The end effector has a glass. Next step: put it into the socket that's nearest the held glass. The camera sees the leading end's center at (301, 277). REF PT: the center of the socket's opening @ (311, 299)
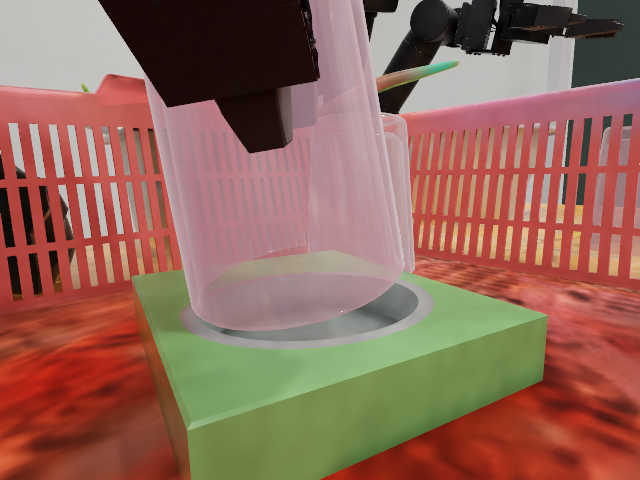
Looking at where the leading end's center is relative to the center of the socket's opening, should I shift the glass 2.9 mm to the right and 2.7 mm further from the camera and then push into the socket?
No. Swing the glass's top 8° to the right and 9° further from the camera, pivoting on its leading end. Then make that move, and push it straight in.
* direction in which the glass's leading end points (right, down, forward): [0.15, 0.93, 0.32]
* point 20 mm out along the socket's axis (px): (309, 237)
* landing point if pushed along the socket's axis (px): (302, 302)
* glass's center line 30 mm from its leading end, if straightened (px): (298, 179)
